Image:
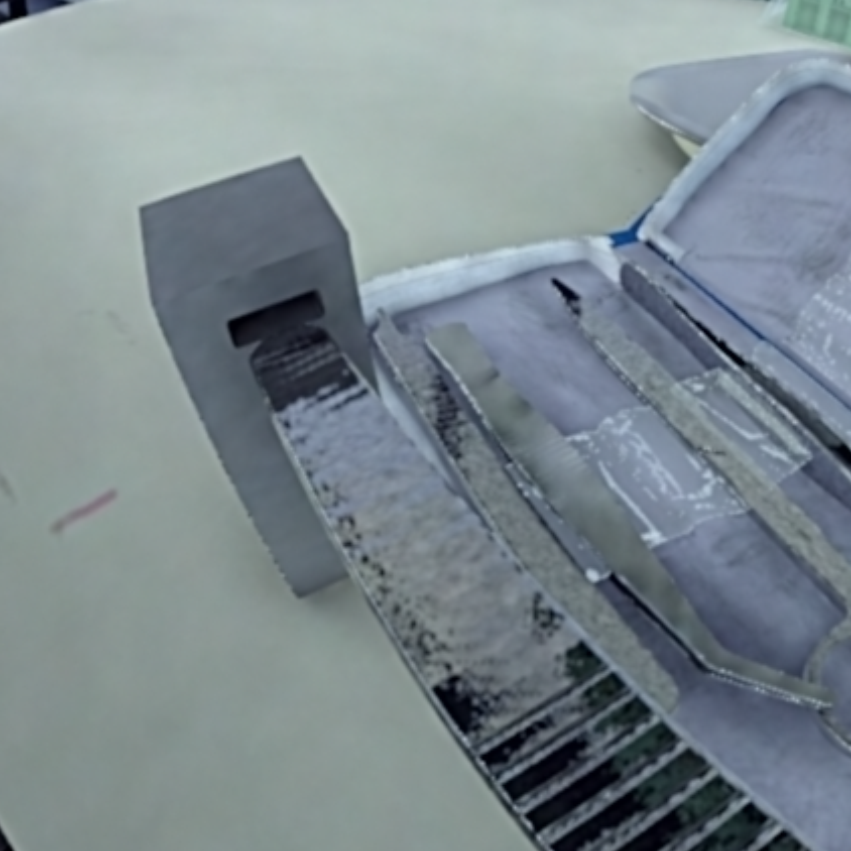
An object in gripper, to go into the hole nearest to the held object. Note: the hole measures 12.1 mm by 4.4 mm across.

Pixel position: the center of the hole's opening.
(276, 318)
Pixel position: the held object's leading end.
(282, 338)
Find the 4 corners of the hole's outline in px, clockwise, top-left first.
(224, 321), (319, 287), (326, 316), (234, 350)
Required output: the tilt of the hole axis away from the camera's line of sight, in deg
37°
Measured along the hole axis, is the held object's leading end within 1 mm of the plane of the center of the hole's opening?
yes
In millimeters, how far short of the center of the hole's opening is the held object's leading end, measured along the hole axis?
1 mm
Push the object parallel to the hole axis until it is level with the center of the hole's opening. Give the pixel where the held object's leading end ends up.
(280, 334)
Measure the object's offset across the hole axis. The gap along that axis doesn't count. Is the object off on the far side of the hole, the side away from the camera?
Yes
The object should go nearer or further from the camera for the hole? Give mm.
Nearer, 2 mm.
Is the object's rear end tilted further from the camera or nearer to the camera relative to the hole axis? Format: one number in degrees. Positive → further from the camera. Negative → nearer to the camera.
-18
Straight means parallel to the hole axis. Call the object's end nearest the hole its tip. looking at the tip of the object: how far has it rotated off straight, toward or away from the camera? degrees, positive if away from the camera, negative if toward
+18°
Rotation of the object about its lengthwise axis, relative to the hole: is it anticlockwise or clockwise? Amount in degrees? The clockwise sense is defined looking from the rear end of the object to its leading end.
anticlockwise, 2°
